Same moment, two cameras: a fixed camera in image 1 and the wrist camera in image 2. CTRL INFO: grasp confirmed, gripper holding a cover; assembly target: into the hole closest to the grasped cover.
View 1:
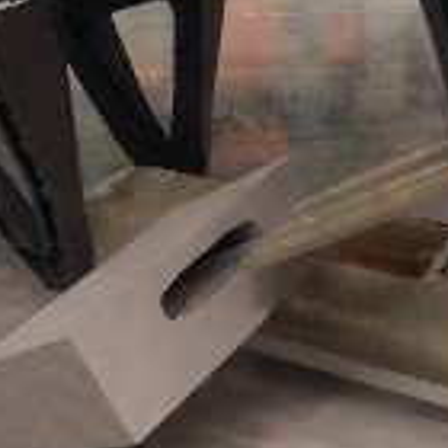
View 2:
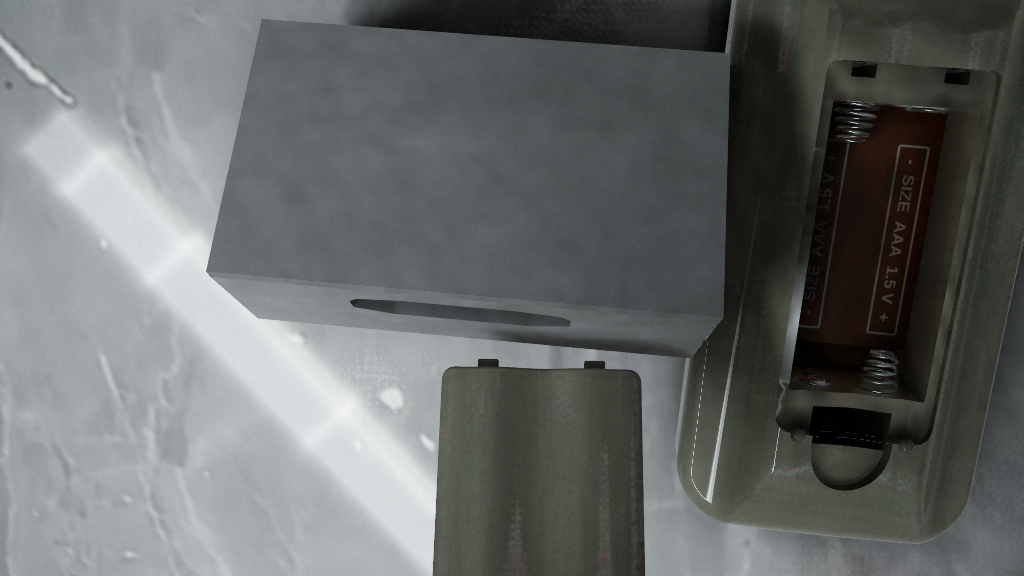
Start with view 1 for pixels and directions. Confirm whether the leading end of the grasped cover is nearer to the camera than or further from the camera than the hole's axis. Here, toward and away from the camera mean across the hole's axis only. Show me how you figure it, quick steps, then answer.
View 1: leading end at (271, 236), hole at (214, 267)
View 2: leading end at (541, 358), hole at (460, 313)
Let g be the gap along the axis, d the offset away from view 1's camera, and s the offset downward in view 1
s ≈ -1.4 mm
In view 1 it looks 10.7 mm out along the axis: 0.7 g + 0.71 d = 10.7
In view 2 it looks 10.7 mm across the axis (right is positive): 0.99 d - 0.15 s = 10.7
Solving: g = 4.5 mm, d = 10.6 mm
Final answer: further
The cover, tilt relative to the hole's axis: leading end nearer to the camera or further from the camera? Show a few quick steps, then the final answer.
Leading end at (271, 236)
30 mm back along its center line: (421, 176)
If it were straight, that would be at (413, 179)
The difference has a component of 8.3 px further from the camera
At about 3.53 px/mm, that's 8.3 / 3.53 = 2.4 mm
Its rear end leans asin(2.4 / 30) = 5° that way, so its leading end points nearer to the camera
Final answer: nearer
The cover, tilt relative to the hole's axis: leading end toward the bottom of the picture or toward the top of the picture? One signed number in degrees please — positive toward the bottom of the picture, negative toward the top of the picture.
0
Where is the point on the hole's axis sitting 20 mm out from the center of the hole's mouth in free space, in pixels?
(303, 233)
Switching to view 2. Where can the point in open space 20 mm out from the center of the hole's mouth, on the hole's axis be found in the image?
(440, 475)
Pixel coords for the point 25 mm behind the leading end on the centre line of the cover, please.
(538, 570)
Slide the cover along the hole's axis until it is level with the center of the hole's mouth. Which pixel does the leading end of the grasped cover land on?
(544, 323)
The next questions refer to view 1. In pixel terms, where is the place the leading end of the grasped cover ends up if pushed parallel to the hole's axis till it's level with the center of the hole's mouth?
(253, 244)
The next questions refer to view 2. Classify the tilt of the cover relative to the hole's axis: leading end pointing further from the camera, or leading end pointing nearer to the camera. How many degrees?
nearer, 1°
